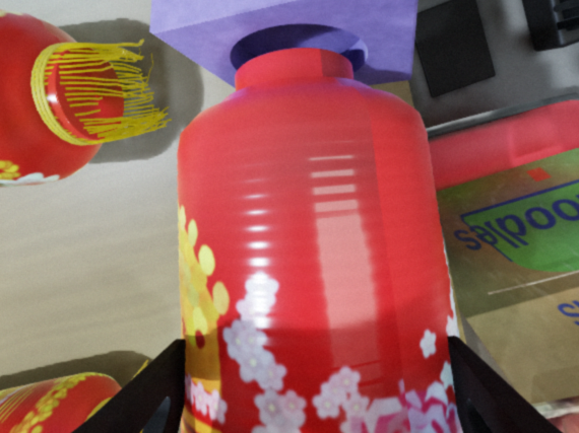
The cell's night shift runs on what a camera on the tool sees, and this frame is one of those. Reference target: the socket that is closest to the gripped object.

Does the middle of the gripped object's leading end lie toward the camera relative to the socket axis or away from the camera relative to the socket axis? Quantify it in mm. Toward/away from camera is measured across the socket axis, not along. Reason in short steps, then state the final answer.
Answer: Leading end at [293, 75], socket at [298, 61]
Gap along the axis ≈ 3.0 mm
Pushed straight in, it lands at [293, 69]
Its miss has a component of 7.2 px away from the camera
Scale that way ≈ 0.91 px/mm
Offset = 7.2 / 0.91 = 7.9 mm
Final answer: Away, 7.9 mm
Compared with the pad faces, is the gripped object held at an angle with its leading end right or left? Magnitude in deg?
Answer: Left, 2°
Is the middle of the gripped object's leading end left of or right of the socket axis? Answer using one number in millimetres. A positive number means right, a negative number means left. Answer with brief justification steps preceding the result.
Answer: Leading end at [293, 75], socket at [298, 61]
Gap along the axis ≈ 3.0 mm
Pushed straight in, it lands at [293, 69]
Its miss has a component of 5.3 px left
Scale that way ≈ 2.12 px/mm
Offset = 5.3 / 2.12 = 2.5 mm
Final answer: -2.5
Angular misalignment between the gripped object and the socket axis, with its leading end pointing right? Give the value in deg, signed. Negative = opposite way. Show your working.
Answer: Leading end at [293, 75]
50 mm back along its center line: [303, 178]
If it were straight, that would be at [295, 178]
The difference has a component of 7.6 px right
At about 2.19 px/mm, that's 7.6 / 2.19 = 3.5 mm
Its tail end leans asin(3.5 / 50) = 4° that way, so its leading end points left
Final answer: -4
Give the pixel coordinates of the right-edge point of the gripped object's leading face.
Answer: [352, 70]
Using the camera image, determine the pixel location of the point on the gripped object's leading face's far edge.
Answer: [294, 94]
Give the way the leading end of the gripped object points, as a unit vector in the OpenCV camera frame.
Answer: [-0.08, -0.98, 0.17]
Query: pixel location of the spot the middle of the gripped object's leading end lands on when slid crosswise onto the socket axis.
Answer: [298, 68]
